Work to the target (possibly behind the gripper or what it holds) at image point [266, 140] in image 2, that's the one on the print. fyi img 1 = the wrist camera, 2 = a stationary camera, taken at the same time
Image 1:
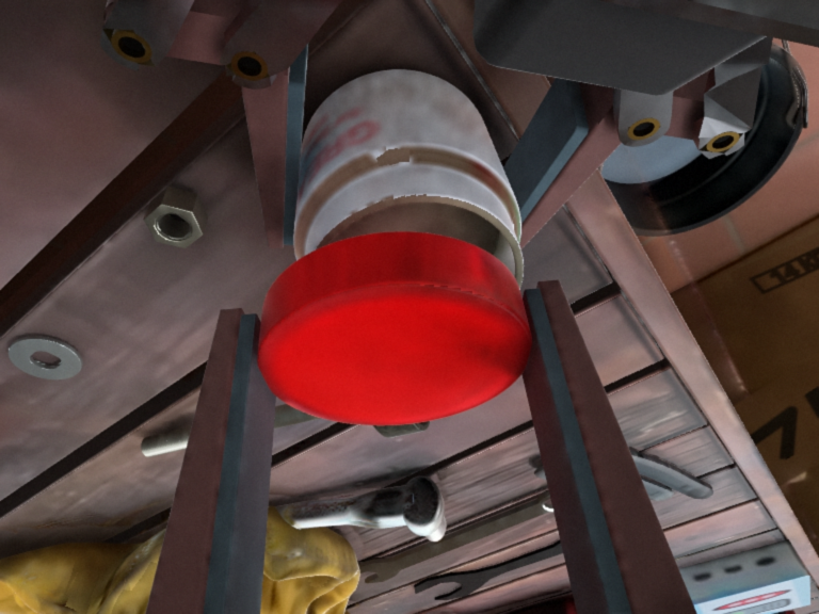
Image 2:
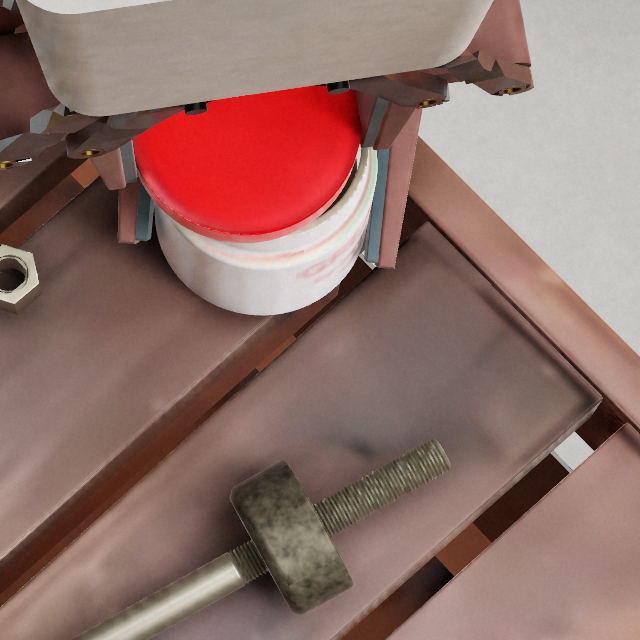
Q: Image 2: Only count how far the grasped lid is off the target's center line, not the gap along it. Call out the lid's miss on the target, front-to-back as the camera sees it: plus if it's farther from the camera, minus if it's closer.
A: -1.3 mm
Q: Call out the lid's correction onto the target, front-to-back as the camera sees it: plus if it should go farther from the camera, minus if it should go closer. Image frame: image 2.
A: +1.3 mm
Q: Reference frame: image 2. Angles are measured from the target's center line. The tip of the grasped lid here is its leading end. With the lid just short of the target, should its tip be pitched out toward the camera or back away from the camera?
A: Out toward the camera
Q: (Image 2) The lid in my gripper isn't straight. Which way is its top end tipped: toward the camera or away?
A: Toward the camera.
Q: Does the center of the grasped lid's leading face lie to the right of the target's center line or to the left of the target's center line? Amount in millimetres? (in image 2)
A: 5.7 mm left
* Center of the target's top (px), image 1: (415, 288)
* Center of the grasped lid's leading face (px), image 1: (393, 320)
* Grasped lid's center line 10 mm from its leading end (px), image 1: (396, 359)
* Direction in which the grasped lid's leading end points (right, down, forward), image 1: [-0.08, -0.80, 0.59]
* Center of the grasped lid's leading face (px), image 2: (243, 130)
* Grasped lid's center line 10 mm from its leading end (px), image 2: (244, 121)
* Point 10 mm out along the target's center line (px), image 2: (267, 125)
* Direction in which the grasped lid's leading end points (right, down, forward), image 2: [-0.05, 0.14, 0.99]
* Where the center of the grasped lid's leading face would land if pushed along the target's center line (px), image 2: (243, 143)
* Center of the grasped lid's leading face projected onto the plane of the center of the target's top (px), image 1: (390, 291)
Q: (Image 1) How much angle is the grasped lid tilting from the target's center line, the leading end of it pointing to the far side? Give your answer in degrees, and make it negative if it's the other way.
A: -8
